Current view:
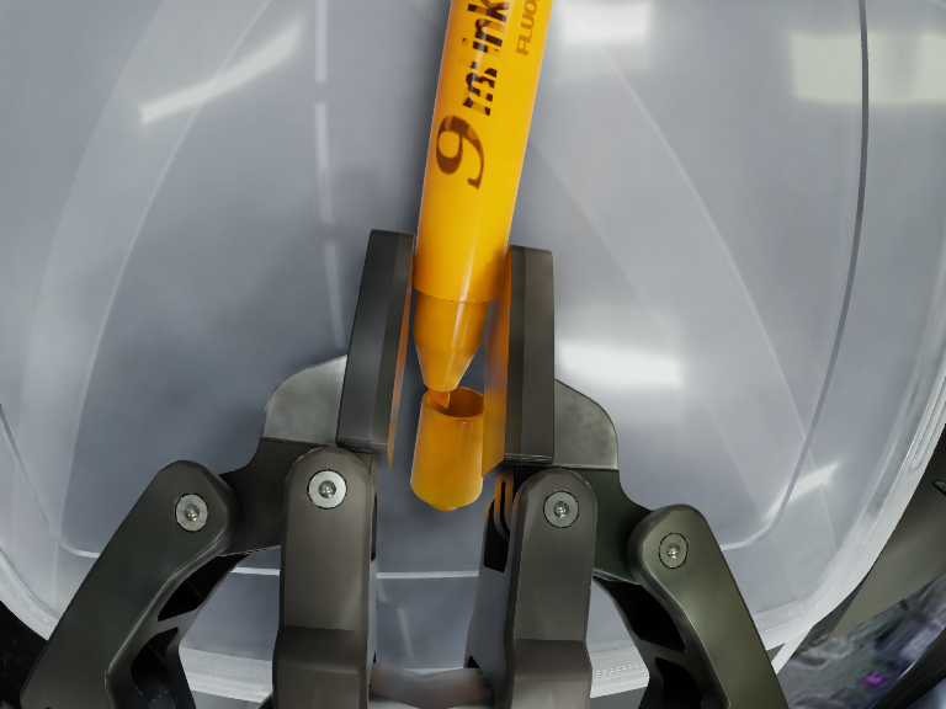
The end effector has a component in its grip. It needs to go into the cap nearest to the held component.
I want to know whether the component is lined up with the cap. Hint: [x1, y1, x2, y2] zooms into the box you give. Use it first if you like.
[320, 270, 560, 510]
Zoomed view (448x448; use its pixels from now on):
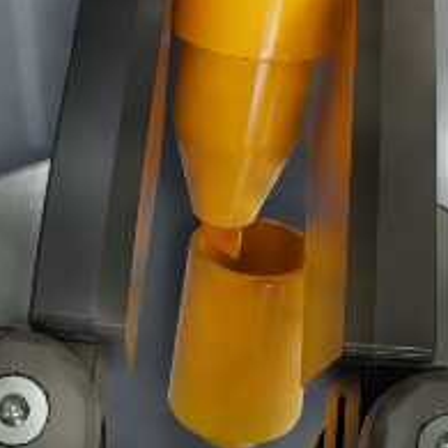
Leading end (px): (223, 252)
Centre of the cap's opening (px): (255, 246)
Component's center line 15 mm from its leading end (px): (240, 133)
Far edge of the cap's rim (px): (257, 220)
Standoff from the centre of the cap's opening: 2.2 mm
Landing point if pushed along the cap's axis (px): (221, 269)
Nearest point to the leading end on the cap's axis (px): (257, 230)
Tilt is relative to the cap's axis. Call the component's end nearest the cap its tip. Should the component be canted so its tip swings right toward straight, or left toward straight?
Right
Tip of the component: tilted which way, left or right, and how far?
2° to the left
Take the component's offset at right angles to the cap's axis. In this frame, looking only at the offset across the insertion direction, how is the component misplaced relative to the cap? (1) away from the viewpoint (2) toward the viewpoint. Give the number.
2
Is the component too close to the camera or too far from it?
Too close
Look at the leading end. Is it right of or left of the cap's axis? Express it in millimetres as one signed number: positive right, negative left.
-3.7
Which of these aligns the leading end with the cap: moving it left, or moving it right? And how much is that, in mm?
3.7 mm right
